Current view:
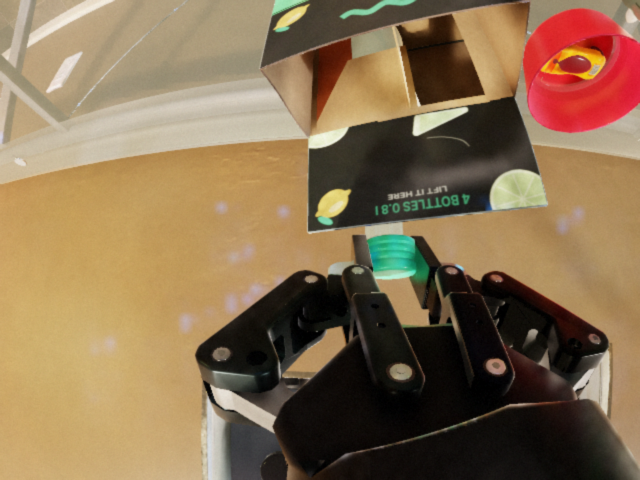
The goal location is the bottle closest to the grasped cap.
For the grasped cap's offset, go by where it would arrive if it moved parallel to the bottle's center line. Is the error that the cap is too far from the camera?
No
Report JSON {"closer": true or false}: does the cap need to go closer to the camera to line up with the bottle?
{"closer": false}
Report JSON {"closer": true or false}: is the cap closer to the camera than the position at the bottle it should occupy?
{"closer": true}
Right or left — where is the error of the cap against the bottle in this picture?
Right
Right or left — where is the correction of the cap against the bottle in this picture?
Left
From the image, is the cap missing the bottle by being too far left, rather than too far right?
No
